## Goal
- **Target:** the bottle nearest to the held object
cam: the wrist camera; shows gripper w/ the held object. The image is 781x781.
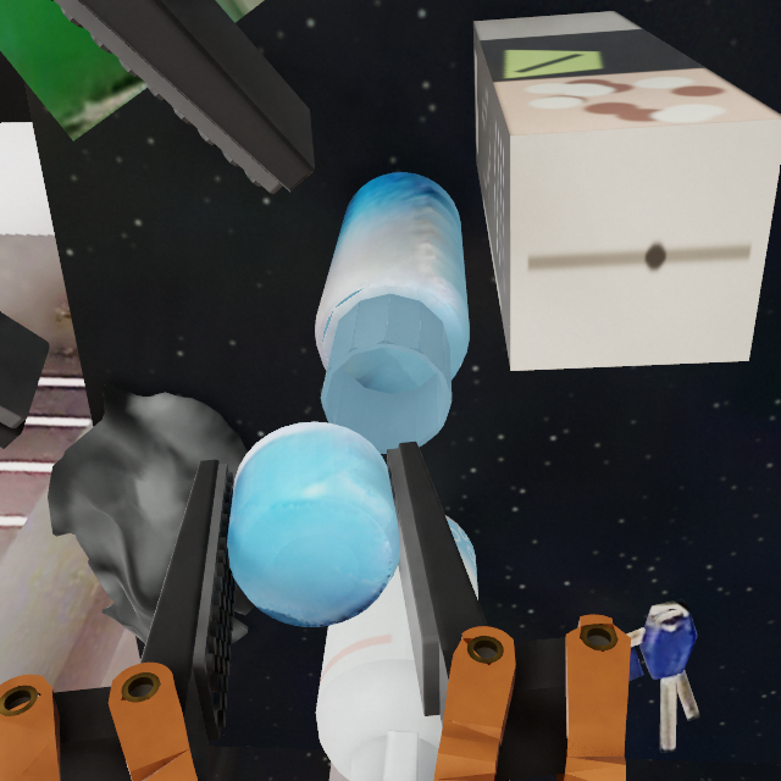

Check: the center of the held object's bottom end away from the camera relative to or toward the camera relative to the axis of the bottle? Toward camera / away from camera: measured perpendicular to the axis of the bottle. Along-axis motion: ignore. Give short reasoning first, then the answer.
Leading end at x=313, y=492, bottle at x=385, y=400
Gap along the axis ≈ 15.9 mm
Pushed straight on, it lands at x=320, y=455
Its miss has a component of 64.1 px away from the camera
Scale that way ≈ 3.26 px/mm
Offset = 64.1 / 3.26 = 19.7 mm
So: Away
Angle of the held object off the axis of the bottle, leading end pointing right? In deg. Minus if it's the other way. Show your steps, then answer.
Leading end at x=313, y=492
30 mm back along its center line: x=315, y=564
If it were straight, that would be at x=296, y=577
The difference has a component of 17.3 px right
At about 4.68 px/mm, that's 17.3 / 4.68 = 3.7 mm
Its tail end leans asin(3.7 / 30) = 7° that way, so its leading end points left
So: -7
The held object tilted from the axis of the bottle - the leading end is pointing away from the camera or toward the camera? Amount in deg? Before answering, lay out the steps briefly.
Leading end at x=313, y=492
30 mm back along its center line: x=315, y=564
If it were straight, that would be at x=296, y=577
The difference has a component of 14.4 px toward the camera
At about 3.49 px/mm, that's 14.4 / 3.49 = 4.1 mm
Its tail end leans asin(4.1 / 30) = 8° that way, so its leading end points away from the camera
So: Away, 8°
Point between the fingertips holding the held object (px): x=313, y=488
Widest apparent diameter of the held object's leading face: 158 px
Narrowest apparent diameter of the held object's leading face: 136 px
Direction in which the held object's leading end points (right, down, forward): [-0.10, -0.40, 0.91]
